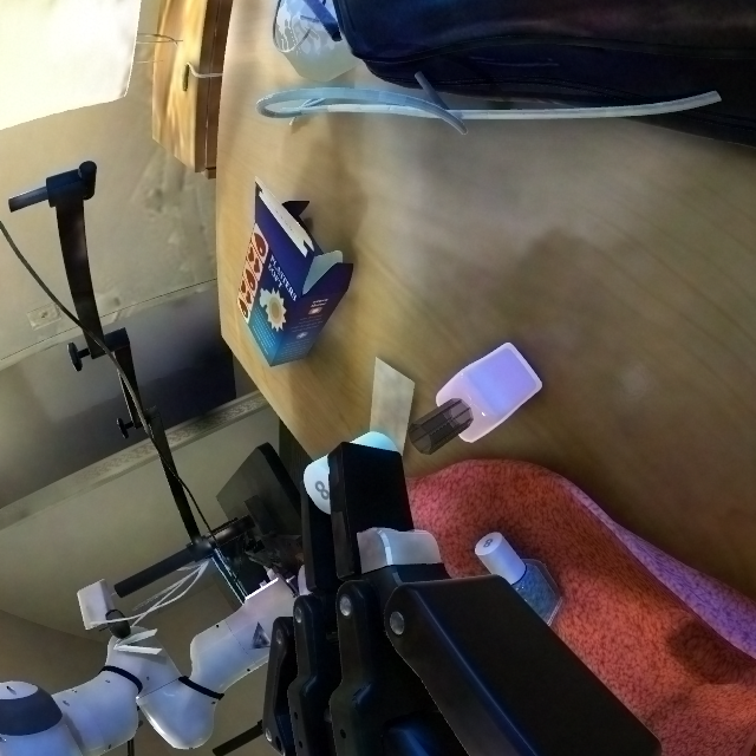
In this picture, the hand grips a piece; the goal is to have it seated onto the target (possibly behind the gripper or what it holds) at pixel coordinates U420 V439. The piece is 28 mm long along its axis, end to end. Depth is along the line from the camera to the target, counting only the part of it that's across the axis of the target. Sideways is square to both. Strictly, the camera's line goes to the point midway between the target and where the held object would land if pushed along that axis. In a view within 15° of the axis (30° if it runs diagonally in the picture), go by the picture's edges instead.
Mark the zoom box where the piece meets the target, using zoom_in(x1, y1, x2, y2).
zoom_in(260, 350, 460, 550)
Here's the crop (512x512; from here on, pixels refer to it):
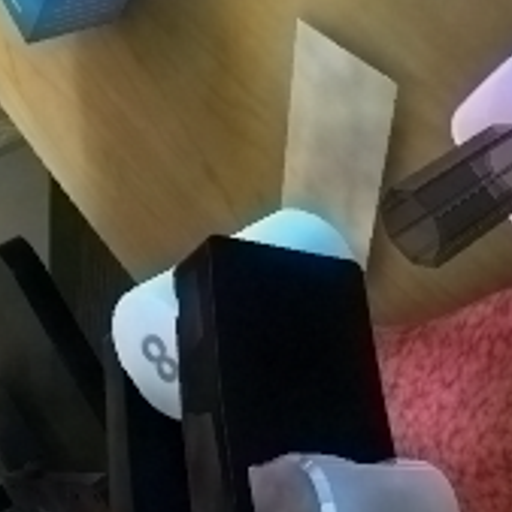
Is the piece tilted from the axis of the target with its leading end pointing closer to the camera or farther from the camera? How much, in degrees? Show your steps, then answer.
If it were straight, the piece would be seen about 61° from end-on
It's seen about 46° from end-on
Its tail end leans 61 - 46 = 15° closer to the camera, so its leading end points farther from the camera
Answer: Farther, 15°
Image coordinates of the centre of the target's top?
(413, 228)
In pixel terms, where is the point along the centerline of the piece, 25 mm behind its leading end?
(175, 350)
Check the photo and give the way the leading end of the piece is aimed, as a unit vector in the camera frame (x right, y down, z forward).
[0.61, -0.23, 0.76]
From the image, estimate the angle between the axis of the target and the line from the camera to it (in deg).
54°
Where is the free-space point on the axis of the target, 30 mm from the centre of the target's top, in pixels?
(252, 333)
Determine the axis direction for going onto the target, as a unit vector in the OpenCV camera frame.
[0.74, -0.36, 0.57]
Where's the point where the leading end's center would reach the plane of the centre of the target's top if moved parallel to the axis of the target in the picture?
(401, 210)
